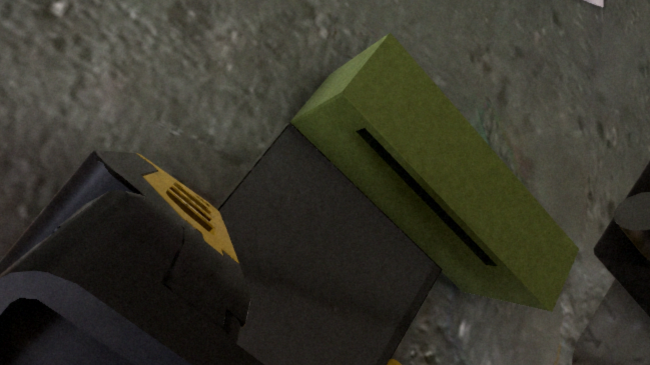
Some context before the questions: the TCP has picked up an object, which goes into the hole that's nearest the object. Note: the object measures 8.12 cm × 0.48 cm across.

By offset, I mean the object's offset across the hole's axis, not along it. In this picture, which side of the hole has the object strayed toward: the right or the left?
It has strayed toward the left.

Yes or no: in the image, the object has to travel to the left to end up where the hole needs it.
No

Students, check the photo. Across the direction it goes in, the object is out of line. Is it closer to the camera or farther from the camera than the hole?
Closer

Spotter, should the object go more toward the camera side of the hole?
No
